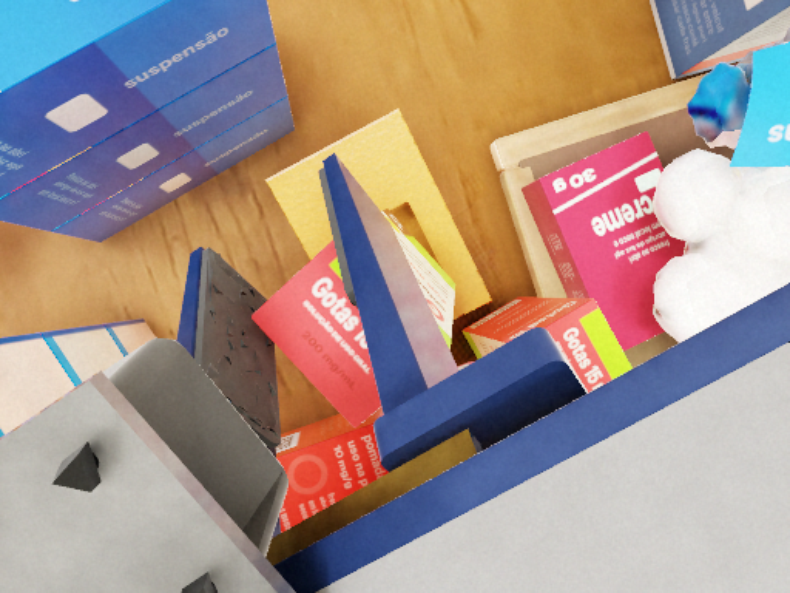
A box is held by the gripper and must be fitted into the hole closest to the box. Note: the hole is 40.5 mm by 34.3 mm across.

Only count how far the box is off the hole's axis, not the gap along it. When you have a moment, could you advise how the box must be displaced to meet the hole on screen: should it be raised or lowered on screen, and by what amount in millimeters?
Raised, 1 mm

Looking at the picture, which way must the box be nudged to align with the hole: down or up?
Up

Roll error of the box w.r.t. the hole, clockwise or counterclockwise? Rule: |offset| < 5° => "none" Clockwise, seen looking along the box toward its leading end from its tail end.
counterclockwise

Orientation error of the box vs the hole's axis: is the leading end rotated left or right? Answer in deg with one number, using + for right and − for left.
6

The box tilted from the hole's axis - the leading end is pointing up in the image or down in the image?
down

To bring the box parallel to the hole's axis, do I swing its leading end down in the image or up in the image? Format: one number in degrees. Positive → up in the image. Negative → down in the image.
5

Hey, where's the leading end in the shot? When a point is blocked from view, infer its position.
[390, 274]

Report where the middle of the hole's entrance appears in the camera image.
[392, 266]

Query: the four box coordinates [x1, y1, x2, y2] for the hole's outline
[329, 201, 453, 328]

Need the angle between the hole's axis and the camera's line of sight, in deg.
14°

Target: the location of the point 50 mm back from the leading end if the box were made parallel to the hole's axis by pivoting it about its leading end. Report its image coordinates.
[388, 315]

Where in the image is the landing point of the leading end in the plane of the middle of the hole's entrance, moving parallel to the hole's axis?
[390, 270]
